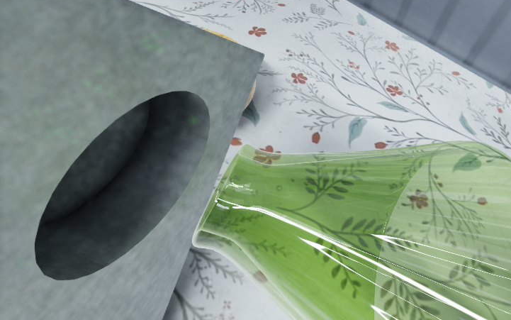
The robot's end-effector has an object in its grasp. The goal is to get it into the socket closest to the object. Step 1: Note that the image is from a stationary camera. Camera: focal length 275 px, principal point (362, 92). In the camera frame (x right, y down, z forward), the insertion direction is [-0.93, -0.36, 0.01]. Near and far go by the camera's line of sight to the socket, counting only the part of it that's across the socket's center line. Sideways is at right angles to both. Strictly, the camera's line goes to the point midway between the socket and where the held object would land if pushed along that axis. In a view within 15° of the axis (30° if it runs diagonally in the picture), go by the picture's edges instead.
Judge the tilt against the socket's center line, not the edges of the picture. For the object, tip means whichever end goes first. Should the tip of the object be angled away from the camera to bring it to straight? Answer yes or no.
yes
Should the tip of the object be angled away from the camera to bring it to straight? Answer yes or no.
yes
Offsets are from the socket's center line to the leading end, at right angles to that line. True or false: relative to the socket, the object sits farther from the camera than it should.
True
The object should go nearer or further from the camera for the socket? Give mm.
Nearer, 22.7 mm.
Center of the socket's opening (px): (148, 175)
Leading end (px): (219, 189)
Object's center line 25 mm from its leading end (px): (296, 216)
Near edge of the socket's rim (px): (81, 152)
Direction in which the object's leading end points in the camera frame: [-0.88, -0.42, -0.23]
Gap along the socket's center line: 7.8 mm
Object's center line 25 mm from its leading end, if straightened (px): (296, 219)
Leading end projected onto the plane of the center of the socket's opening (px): (195, 179)
